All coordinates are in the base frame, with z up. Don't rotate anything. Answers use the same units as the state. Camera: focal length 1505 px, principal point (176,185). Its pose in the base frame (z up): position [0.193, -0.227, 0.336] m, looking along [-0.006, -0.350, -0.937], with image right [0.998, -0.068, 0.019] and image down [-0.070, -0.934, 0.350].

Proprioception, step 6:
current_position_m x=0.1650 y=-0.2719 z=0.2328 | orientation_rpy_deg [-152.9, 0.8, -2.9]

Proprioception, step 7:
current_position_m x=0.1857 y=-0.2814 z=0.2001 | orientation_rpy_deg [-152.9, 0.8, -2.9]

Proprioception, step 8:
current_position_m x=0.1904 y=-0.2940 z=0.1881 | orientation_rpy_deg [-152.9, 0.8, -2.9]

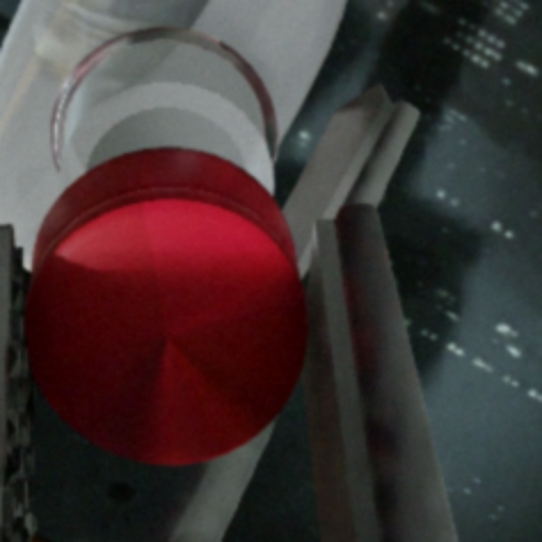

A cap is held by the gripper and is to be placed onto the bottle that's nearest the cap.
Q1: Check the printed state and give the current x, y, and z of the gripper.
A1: x=0.1904 y=-0.2940 z=0.1881
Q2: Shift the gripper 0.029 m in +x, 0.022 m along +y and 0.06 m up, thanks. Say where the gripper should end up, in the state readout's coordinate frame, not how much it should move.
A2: x=0.2194 y=-0.2720 z=0.2481
